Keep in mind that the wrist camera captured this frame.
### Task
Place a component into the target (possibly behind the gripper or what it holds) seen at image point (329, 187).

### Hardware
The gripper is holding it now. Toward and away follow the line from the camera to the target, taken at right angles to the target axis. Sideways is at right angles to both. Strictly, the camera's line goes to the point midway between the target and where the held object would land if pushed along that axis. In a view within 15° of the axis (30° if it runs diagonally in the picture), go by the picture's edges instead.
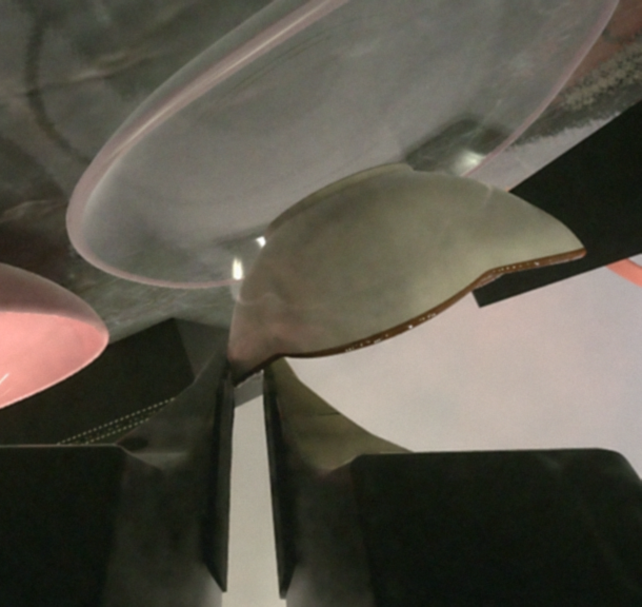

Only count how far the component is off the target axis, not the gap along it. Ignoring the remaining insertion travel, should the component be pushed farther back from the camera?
No.

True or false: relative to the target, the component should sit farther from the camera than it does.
False

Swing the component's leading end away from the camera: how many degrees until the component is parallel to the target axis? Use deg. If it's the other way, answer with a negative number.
4

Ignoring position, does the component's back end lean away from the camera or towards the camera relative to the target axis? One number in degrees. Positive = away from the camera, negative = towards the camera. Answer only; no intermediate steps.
4

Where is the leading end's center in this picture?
[334, 206]

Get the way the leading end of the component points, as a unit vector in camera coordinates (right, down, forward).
[-0.37, -0.92, 0.13]

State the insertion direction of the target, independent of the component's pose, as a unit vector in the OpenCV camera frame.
[-0.35, -0.92, 0.20]

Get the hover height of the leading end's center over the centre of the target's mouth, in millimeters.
3.6

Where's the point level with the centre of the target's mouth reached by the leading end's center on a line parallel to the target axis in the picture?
[329, 196]
